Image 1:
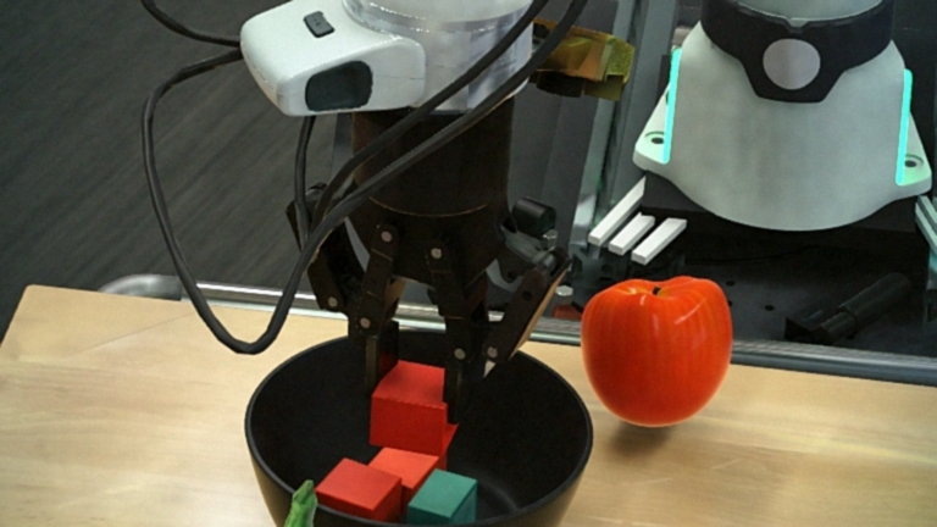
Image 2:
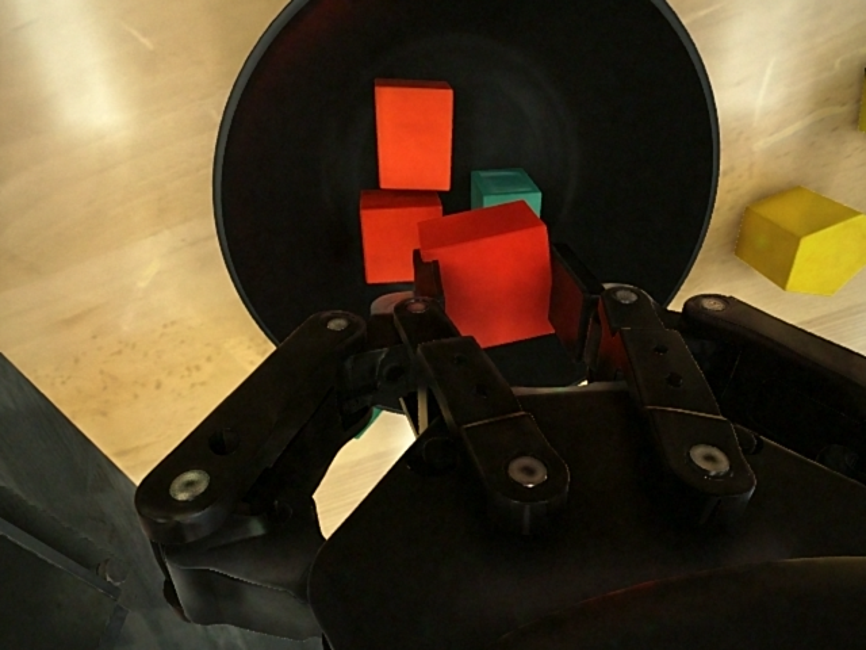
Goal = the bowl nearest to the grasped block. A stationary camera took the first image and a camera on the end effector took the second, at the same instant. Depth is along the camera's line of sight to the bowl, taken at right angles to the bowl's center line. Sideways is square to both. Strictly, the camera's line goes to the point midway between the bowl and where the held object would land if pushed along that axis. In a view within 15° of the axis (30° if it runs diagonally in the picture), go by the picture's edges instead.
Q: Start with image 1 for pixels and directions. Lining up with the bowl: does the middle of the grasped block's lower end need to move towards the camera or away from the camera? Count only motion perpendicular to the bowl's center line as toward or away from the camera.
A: away

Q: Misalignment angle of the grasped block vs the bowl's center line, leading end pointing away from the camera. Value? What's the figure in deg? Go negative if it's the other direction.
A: -4

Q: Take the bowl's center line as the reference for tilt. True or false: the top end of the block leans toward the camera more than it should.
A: False

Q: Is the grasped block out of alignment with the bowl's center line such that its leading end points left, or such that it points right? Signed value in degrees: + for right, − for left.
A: 0

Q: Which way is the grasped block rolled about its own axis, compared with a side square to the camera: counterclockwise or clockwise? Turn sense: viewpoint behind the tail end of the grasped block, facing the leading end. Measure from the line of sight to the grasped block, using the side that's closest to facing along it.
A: clockwise

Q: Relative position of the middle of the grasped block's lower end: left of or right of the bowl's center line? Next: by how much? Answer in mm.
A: left, 1.7 mm

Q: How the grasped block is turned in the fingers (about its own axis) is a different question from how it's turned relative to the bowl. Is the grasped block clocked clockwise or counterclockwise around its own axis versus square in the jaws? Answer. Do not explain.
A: counterclockwise

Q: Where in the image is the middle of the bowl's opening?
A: (419, 424)

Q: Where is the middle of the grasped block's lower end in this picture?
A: (415, 432)

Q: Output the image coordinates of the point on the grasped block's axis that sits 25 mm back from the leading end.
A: (417, 388)

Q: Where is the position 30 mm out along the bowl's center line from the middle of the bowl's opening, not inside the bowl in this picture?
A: (421, 373)

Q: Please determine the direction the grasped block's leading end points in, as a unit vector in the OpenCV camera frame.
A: [-0.05, 0.87, 0.49]

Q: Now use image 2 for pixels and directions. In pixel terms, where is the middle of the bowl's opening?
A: (473, 235)

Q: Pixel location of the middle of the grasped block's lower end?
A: (479, 259)

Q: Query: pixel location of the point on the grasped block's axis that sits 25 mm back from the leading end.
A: (491, 290)

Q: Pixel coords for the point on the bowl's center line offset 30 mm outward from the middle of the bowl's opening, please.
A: (490, 274)

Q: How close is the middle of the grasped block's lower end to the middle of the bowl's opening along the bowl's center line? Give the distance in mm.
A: 1.3 mm

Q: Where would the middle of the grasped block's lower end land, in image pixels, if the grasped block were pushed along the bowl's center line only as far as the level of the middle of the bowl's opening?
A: (478, 257)

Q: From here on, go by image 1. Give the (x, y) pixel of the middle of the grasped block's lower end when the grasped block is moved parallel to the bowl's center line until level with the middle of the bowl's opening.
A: (415, 434)
